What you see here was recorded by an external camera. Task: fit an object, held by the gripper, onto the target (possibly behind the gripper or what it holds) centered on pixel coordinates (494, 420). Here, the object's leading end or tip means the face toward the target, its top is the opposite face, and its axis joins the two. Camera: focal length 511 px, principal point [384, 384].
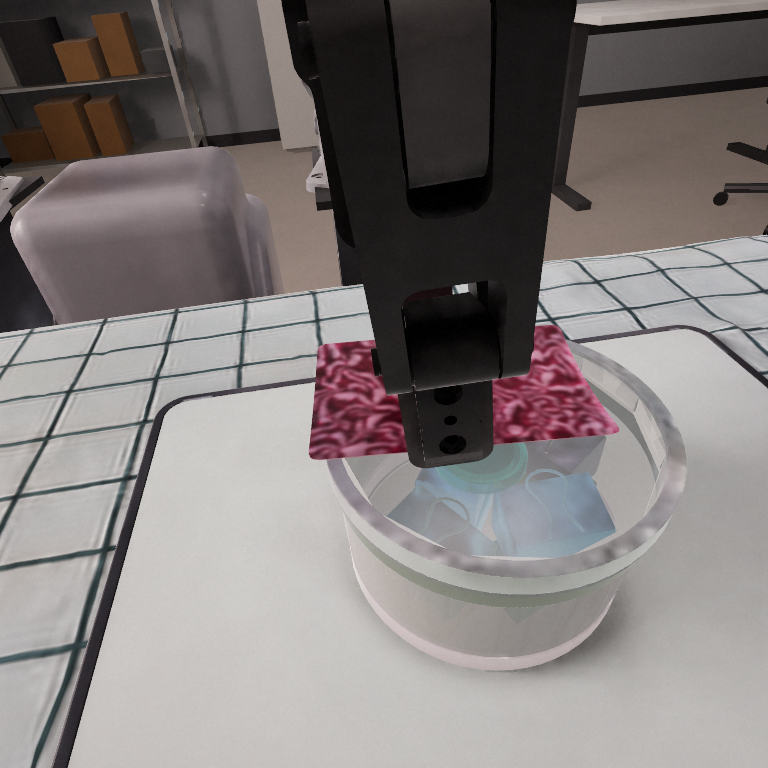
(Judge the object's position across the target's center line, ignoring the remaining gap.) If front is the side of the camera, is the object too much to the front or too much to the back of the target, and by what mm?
Too much to the back, 11.3 mm.

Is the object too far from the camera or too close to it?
Too far from the camera, by 11.3 mm.

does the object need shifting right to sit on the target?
yes

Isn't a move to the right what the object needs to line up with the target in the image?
Yes

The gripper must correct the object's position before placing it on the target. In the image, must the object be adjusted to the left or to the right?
To the right
